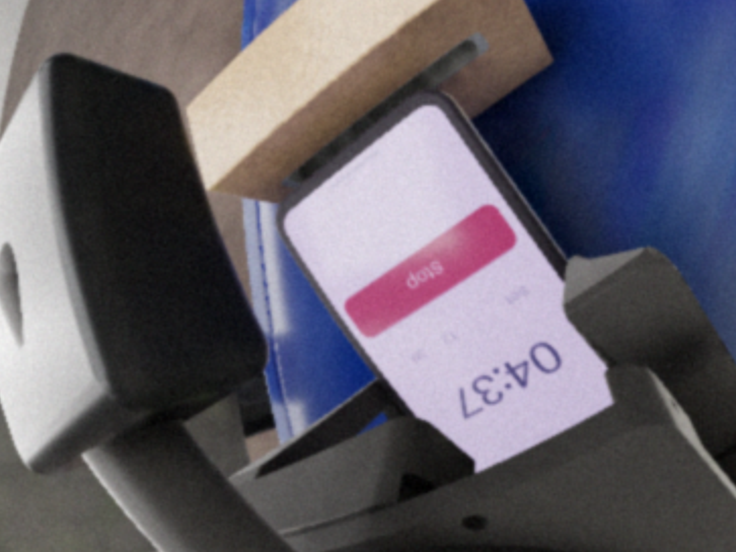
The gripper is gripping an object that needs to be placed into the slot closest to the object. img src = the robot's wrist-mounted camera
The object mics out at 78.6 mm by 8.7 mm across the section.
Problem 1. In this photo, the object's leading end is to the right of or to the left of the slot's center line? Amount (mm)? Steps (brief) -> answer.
Leading end at (346, 149), slot at (379, 116)
Gap along the axis ≈ 6.9 mm
Pushed straight in, it lands at (338, 132)
Its miss has a component of 43.8 px to the left
Scale that way ≈ 2.89 px/mm
Offset = 43.8 / 2.89 = 15.2 mm
So: Left, 15.2 mm
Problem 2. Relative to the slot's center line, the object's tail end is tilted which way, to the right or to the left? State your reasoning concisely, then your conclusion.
Leading end at (346, 149)
50 mm back along its center line: (430, 274)
If it were straight, that would be at (412, 282)
The difference has a component of 18.3 px to the right
At about 3.17 px/mm, that's 18.3 / 3.17 = 5.8 mm
Its tail end leans asin(5.8 / 50) = 7° that way, so its leading end points to the left
So: Right
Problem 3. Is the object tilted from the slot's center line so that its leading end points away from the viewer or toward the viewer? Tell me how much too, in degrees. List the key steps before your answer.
If it were straight, the object would be seen about 62° from end-on
It's seen about 75° from end-on
Its tail end leans 75 - 62 = 13° away from the viewer, so its leading end points toward the viewer
So: Toward, 13°
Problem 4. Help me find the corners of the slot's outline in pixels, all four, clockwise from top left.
(285, 179), (469, 37), (482, 52), (307, 184)
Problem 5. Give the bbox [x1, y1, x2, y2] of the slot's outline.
[285, 37, 482, 184]
